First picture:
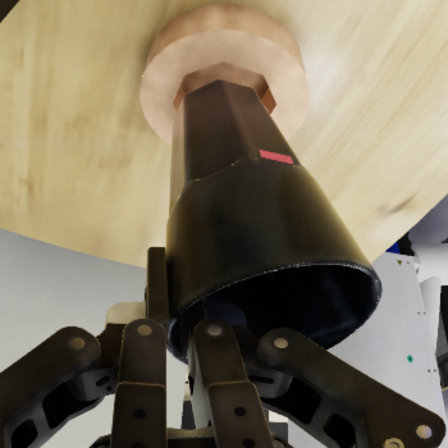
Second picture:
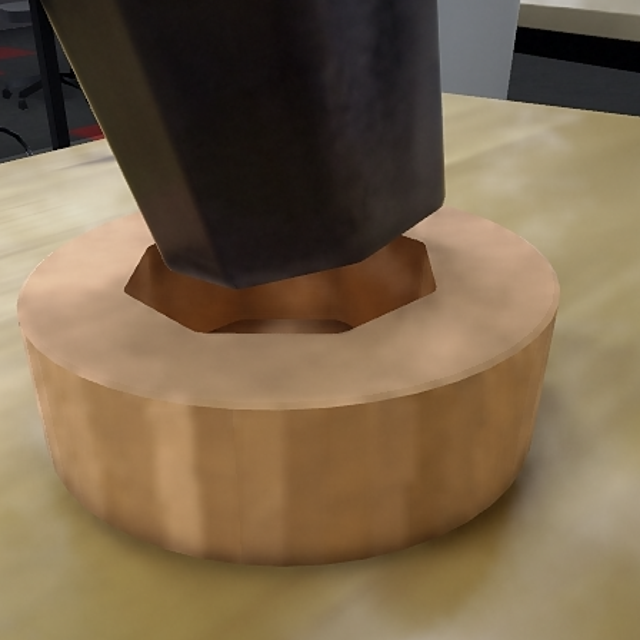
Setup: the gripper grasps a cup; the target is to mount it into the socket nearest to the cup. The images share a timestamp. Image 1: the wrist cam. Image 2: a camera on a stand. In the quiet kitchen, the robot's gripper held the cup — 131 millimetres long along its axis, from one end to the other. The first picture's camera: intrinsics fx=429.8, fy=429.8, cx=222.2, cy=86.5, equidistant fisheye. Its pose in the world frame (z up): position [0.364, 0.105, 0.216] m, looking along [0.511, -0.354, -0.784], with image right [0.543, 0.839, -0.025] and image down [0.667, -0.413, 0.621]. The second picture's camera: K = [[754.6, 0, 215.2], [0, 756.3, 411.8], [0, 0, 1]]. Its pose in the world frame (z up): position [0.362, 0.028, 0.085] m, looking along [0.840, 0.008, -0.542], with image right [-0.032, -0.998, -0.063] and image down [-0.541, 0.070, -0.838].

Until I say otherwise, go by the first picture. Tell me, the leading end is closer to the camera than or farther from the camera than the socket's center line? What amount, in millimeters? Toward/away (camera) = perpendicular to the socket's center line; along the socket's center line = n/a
farther, 5 mm
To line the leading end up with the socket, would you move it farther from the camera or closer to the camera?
closer
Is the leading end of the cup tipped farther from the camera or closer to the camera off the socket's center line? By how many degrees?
farther, 9 degrees
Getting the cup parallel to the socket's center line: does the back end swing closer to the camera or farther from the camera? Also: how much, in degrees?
farther, 9 degrees
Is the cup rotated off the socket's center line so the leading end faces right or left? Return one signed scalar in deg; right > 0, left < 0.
-10
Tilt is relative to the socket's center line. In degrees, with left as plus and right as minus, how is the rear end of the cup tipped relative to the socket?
-10°
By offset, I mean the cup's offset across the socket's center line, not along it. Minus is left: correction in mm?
2 mm
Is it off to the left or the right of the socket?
left
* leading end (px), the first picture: (219, 119)
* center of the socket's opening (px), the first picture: (224, 104)
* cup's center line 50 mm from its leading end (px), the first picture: (235, 177)
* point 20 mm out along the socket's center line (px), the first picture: (223, 128)
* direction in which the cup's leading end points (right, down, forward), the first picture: [-0.16, -0.49, 0.86]
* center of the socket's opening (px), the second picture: (279, 266)
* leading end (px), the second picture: (302, 219)
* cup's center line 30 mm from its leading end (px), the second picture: (259, 50)
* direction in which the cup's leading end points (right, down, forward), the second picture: [0.29, 0.78, 0.55]
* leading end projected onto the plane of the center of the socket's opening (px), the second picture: (302, 259)
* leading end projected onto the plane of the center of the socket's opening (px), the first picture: (219, 110)
